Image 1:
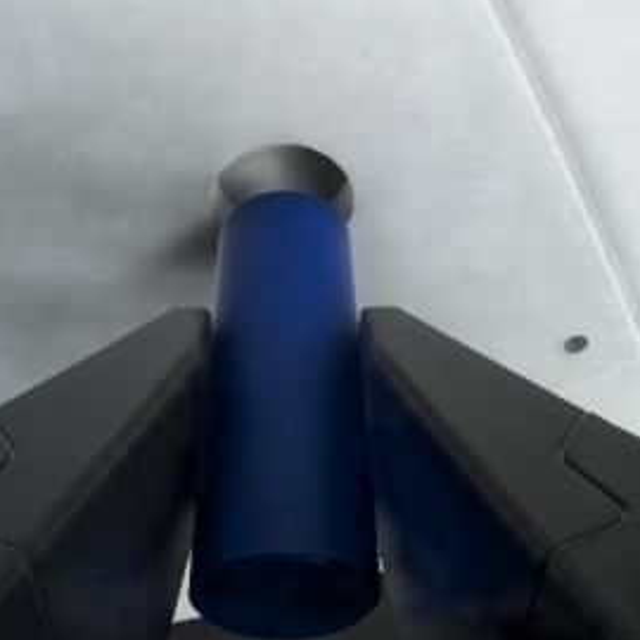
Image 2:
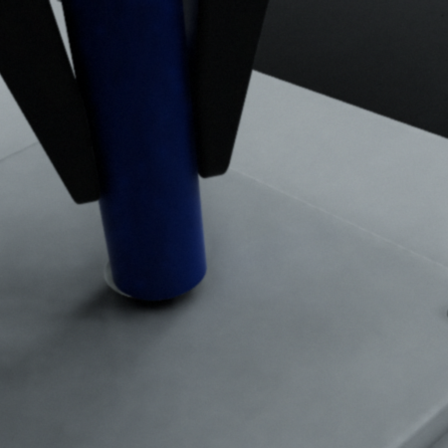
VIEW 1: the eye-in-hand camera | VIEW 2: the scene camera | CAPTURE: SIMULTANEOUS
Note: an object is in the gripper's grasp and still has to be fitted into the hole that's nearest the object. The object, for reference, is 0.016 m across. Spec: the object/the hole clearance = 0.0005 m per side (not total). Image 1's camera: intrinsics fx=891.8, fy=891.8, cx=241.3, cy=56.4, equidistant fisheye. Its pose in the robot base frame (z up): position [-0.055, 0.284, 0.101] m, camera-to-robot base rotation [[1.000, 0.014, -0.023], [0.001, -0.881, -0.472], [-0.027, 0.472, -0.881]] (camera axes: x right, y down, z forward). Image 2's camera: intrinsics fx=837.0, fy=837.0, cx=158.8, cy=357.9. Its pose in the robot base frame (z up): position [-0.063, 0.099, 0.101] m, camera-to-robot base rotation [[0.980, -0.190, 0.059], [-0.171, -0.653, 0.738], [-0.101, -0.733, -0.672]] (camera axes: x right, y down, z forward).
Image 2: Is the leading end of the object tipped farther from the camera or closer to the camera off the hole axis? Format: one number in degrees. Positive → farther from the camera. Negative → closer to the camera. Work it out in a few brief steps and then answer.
If it were straight, the object would be seen about 54° from end-on
It's seen about 54° from end-on
Its tail end leans 54 - 54 = 0°
So: 0
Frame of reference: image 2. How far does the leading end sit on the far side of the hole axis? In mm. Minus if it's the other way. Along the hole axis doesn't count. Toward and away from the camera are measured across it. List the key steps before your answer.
Image 2: leading end at (159, 272), hole at (153, 267)
Image 1: leading end at (284, 240), hole at (281, 204)
Let g be the gap along the axis, d the offset away from image 2's camera, and s the offset to the right in image 2
s ≈ 0.9 mm
In image 2 it looks -1.1 mm out along the axis: 0.81 g + 0.59 d = -1.1
In image 1 it looks 4.5 mm out along the axis: 0.61 g - 0.78 d + 0.11 s = 4.5
Solving: g = 1.8 mm, d = -4.3 mm
So: -4.3
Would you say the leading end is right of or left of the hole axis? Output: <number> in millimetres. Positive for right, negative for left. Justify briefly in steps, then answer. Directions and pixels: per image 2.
Leading end at (159, 272), hole at (153, 267)
Gap along the axis ≈ 1.8 mm
Pushed straight in, it lands at (160, 281)
Its miss has a component of 5.1 px right
Scale that way ≈ 5.8 px/mm
Offset = 5.1 / 5.8 = 0.9 mm
So: 0.9
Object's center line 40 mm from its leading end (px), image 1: (285, 517)
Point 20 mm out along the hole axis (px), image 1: (283, 320)
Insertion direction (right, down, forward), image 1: [0.03, -0.47, 0.88]
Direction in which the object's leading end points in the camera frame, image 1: [0.03, -0.46, 0.89]
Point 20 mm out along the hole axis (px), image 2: (140, 165)
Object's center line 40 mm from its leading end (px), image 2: (127, 37)
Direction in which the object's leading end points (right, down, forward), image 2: [0.11, 0.74, 0.66]
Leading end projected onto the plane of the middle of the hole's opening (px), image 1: (284, 231)
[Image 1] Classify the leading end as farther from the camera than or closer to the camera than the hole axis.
Farther
